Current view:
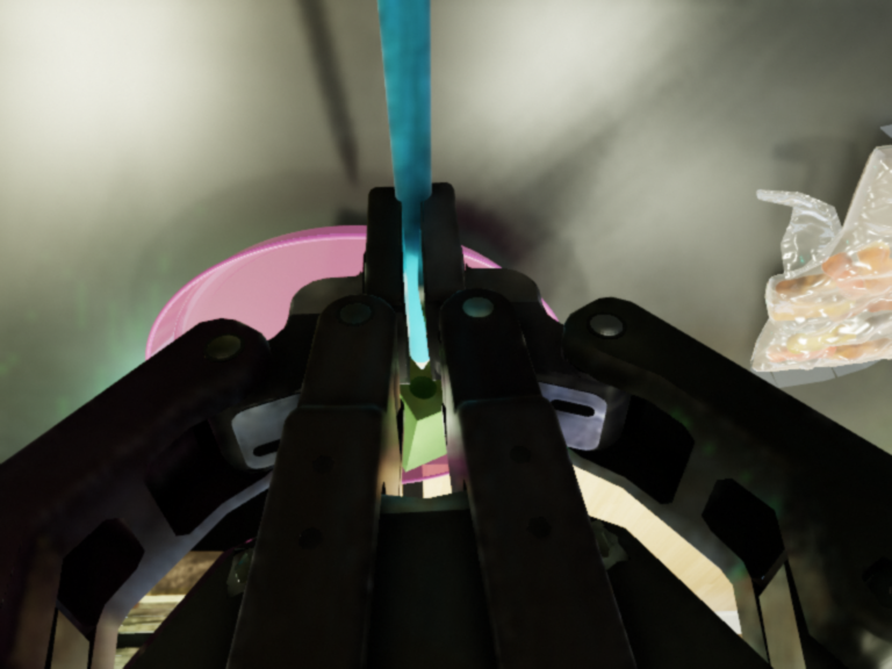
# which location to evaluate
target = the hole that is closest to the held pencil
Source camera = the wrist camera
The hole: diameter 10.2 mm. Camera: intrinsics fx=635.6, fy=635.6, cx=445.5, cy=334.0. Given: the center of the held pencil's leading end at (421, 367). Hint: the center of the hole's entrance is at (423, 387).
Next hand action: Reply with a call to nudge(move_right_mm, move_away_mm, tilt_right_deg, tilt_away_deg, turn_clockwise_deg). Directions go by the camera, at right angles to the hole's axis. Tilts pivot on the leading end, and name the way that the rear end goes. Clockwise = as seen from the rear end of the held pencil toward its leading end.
nudge(1.9, 3.2, 5, 19, 0)
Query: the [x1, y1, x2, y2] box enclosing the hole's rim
[409, 376, 436, 399]
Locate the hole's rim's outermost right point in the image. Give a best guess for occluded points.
(436, 390)
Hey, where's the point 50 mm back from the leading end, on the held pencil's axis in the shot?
(418, 304)
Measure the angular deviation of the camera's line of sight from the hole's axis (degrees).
36°
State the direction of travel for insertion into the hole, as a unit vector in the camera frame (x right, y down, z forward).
[-0.16, 0.64, 0.75]
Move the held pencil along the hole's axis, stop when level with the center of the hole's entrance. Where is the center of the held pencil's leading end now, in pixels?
(416, 393)
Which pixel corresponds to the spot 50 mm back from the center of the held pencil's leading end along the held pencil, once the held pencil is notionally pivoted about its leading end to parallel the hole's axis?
(444, 261)
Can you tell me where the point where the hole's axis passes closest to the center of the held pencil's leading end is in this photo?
(428, 362)
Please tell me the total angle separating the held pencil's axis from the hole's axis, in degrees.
19°
